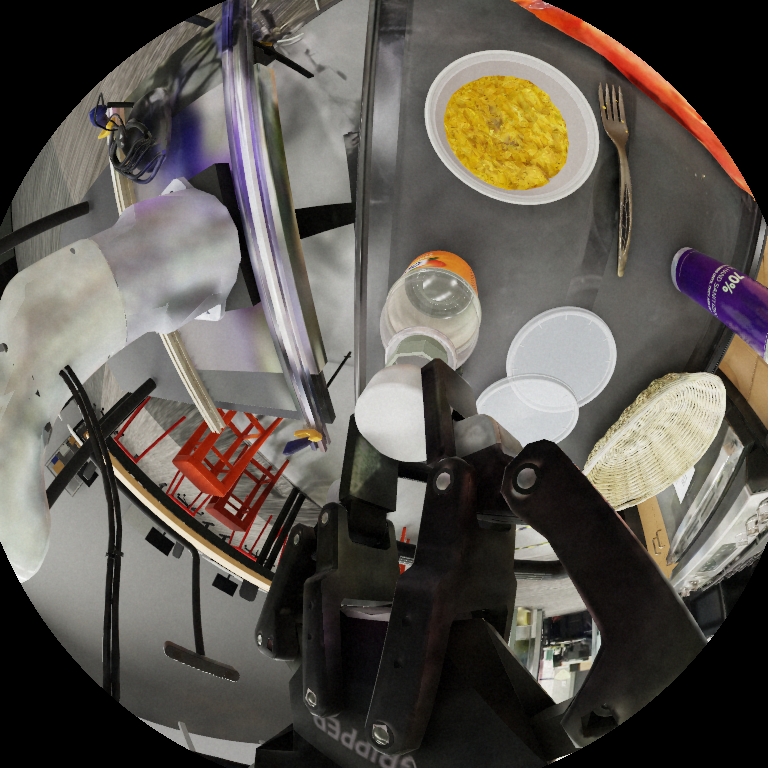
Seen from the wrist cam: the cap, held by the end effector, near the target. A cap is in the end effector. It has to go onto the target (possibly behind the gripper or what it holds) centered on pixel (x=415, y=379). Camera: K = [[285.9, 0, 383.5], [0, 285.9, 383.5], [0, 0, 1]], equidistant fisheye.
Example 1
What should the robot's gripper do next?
Swing the cap's tail end 6° right and 4° away from the camera, pivoting on its leading end. Shift the cap 0.001 m left and 0.003 m away from the camera. Then slide it straight on.
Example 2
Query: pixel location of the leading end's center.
(410, 404)
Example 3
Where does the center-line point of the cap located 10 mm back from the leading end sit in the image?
(402, 420)
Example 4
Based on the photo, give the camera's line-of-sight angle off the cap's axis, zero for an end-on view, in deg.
38°
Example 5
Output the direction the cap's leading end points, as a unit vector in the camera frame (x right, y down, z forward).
[0.34, -0.50, 0.80]
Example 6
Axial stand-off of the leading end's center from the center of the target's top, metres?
0.020 m
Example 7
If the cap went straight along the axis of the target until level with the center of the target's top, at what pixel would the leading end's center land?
(418, 374)
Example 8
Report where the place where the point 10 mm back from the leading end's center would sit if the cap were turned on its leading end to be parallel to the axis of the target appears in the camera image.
(405, 423)
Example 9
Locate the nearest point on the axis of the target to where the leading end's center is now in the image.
(407, 410)
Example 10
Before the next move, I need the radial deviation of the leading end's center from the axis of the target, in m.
0.003 m
